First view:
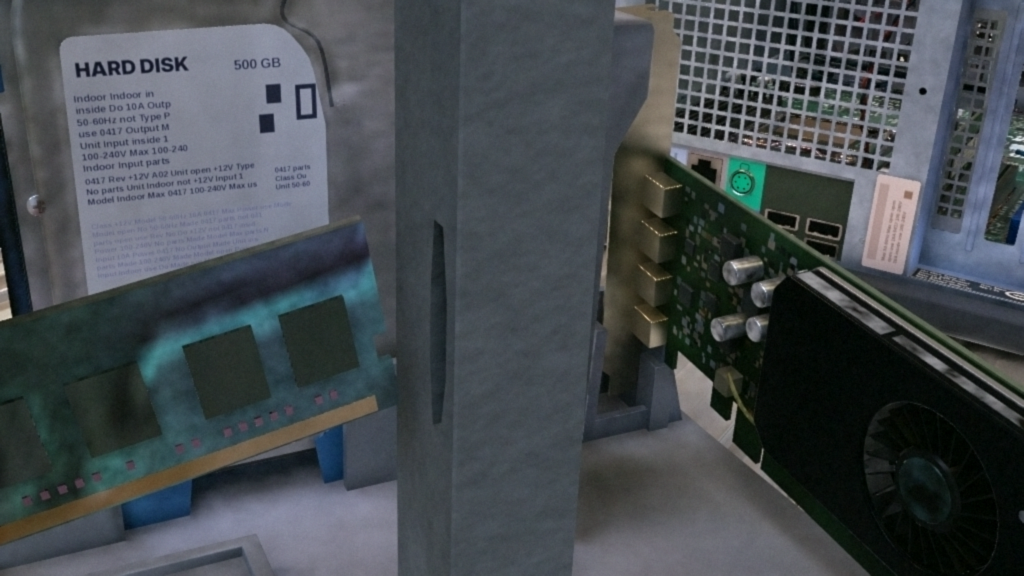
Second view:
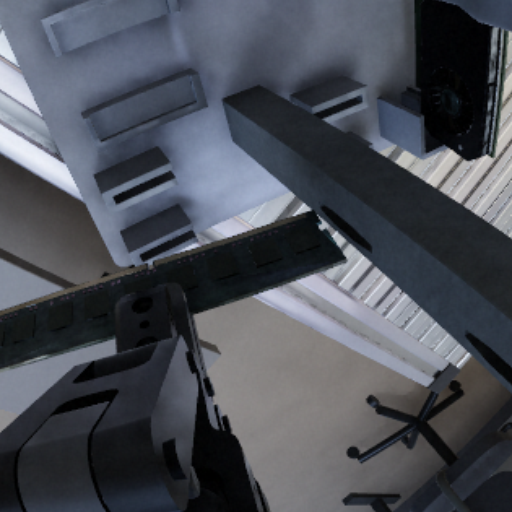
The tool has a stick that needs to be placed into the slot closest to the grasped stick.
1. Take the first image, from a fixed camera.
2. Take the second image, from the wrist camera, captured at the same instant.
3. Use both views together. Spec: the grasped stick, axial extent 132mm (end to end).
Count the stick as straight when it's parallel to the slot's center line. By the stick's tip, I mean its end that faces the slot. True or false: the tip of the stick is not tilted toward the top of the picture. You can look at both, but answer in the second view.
True
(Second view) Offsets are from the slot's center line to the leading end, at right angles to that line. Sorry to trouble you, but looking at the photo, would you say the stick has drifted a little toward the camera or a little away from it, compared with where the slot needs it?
toward
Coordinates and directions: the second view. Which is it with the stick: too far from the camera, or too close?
Too close to the camera, 4.0 mm.
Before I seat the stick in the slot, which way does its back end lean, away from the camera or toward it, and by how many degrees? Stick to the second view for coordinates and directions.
Away from the camera, by 7 degrees.
